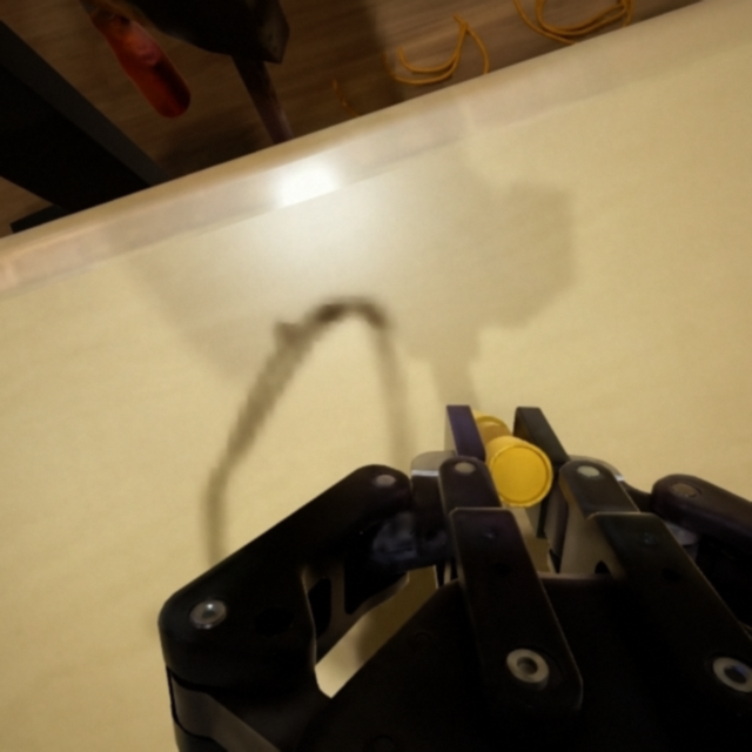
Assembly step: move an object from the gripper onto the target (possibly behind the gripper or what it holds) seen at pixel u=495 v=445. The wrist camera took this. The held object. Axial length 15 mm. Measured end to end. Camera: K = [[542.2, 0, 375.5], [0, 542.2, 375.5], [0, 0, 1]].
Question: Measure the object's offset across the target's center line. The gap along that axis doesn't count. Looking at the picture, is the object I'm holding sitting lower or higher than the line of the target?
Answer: lower

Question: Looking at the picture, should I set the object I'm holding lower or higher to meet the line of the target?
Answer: higher

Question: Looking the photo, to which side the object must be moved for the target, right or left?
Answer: Left

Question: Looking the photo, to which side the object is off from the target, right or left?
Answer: Right
